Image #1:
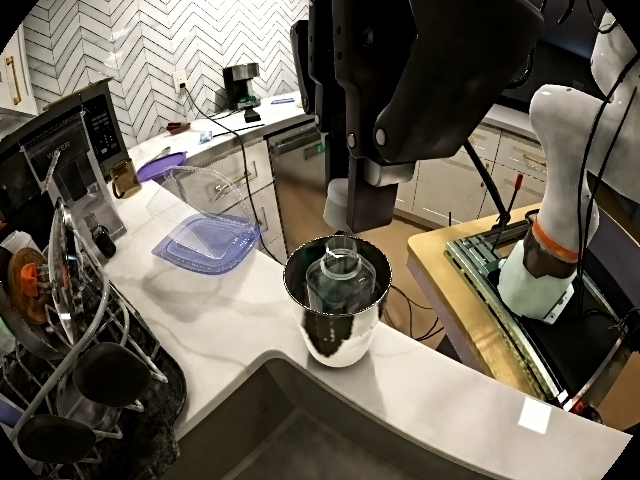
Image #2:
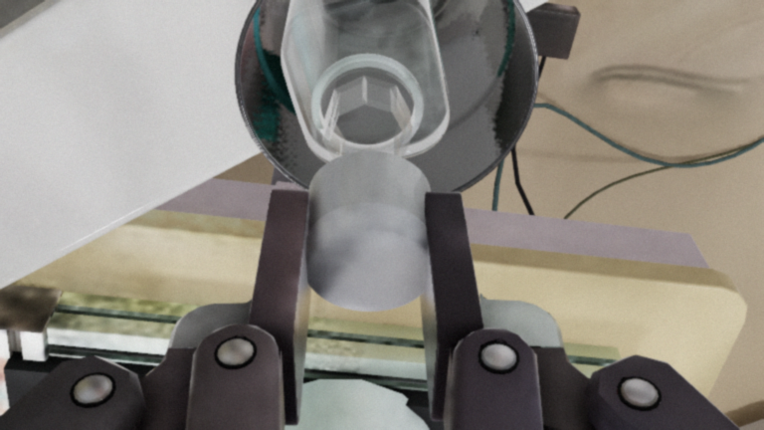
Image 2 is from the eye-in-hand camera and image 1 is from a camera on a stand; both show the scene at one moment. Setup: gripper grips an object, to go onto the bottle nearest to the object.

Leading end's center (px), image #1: (345, 219)
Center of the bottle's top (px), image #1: (340, 246)
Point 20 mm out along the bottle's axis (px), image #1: (340, 216)
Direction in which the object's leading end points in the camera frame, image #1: [-0.14, 0.80, 0.58]
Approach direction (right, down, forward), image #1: [0.06, 0.76, 0.64]
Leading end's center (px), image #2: (369, 195)
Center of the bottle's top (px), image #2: (367, 138)
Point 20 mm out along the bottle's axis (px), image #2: (367, 192)
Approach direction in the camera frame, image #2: [-0.02, -0.57, 0.82]
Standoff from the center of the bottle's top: 16.7 mm
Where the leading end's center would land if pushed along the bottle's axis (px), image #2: (369, 150)
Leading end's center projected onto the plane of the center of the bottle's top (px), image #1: (345, 244)

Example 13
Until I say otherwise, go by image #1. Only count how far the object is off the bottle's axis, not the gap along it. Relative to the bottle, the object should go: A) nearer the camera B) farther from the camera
A

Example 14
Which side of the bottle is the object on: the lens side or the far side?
the far side

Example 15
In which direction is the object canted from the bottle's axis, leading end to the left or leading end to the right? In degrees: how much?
Left, 11.4°

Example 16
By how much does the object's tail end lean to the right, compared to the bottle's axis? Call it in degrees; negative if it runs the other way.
11.4

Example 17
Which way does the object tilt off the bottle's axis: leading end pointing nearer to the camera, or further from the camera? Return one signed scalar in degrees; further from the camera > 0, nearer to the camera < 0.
-4.9

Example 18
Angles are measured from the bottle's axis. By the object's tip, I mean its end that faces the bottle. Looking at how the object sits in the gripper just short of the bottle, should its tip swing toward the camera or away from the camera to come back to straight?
Its tip should swing 4.9° away from the camera.

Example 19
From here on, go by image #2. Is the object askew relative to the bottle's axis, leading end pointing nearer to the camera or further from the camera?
Nearer

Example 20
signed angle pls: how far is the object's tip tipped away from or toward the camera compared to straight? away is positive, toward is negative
-12.4°
